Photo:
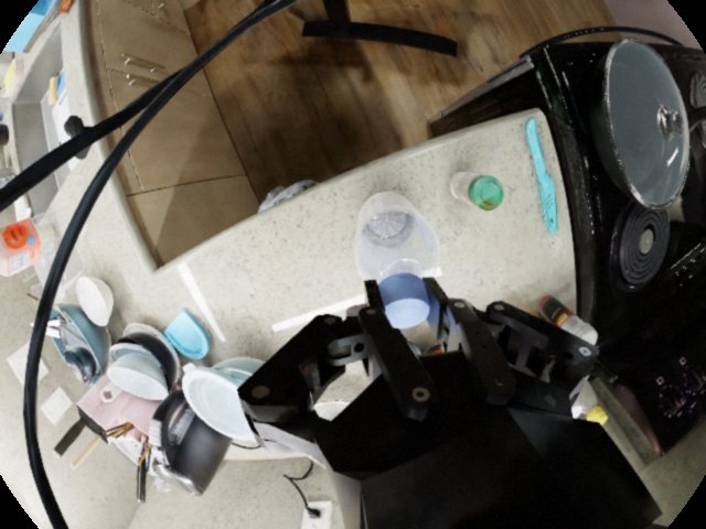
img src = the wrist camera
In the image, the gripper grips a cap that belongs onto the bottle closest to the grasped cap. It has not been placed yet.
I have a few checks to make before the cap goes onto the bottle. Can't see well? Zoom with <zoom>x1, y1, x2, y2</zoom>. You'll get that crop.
<zoom>350, 210, 470, 330</zoom>
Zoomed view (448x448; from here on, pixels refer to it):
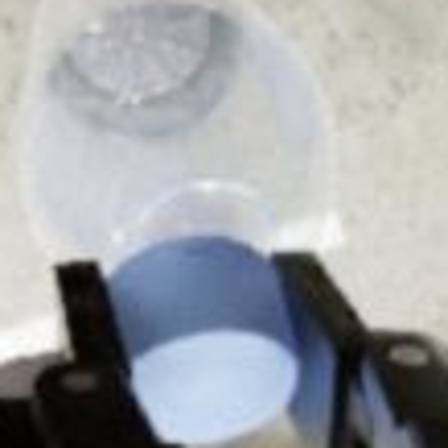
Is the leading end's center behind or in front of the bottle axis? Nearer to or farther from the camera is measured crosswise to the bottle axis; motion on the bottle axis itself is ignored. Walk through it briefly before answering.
Leading end at [187, 300], bottle at [213, 291]
Gap along the axis ≈ 14.9 mm
Pushed straight on, it lands at [179, 263]
Its miss has a component of 35.4 px toward the viewer
Scale that way ≈ 5.21 px/mm
Offset = 35.4 / 5.21 = 6.8 mm
Final answer: in front
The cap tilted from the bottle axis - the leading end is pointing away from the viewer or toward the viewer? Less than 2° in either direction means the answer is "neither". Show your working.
If it were straight, the cap would be seen about 26° from end-on
It's seen about 50° from end-on
Its rear end leans 50 - 26 = 24° away from the viewer, so its leading end points toward the viewer
Final answer: toward
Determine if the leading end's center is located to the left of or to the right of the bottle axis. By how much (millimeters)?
4.6 mm left
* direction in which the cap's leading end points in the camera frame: [-0.04, -0.69, 0.72]
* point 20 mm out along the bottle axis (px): [228, 343]
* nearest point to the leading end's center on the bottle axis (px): [224, 329]
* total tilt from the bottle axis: 24°
